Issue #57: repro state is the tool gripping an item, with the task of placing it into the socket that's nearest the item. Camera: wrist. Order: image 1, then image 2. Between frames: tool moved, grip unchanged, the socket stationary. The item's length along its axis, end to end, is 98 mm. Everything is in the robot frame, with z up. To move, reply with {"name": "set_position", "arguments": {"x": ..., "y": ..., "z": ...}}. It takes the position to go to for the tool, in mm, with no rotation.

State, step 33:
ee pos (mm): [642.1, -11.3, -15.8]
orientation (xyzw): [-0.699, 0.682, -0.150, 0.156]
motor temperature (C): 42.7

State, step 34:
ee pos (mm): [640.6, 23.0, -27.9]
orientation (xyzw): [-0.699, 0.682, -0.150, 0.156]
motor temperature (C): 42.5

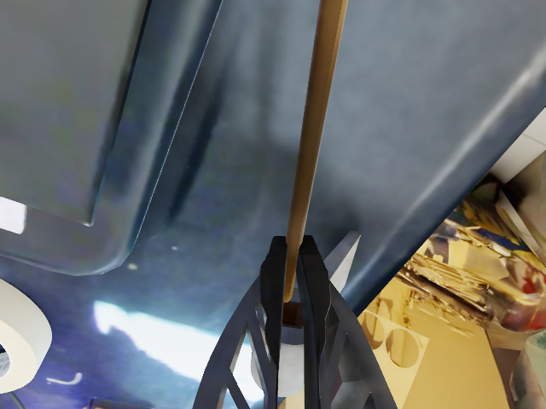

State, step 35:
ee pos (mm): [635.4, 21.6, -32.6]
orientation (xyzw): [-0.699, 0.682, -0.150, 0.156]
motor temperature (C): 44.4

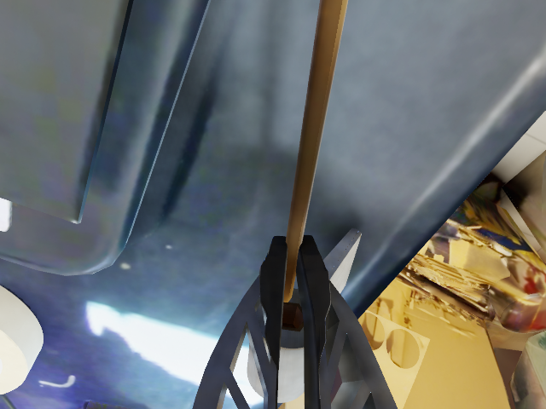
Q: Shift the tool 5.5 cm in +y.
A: {"name": "set_position", "arguments": {"x": 635.4, "y": 76.6, "z": -32.6}}
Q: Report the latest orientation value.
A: [-0.699, 0.682, -0.150, 0.156]
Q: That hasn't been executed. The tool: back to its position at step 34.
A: {"name": "set_position", "arguments": {"x": 640.6, "y": 23.0, "z": -27.9}}
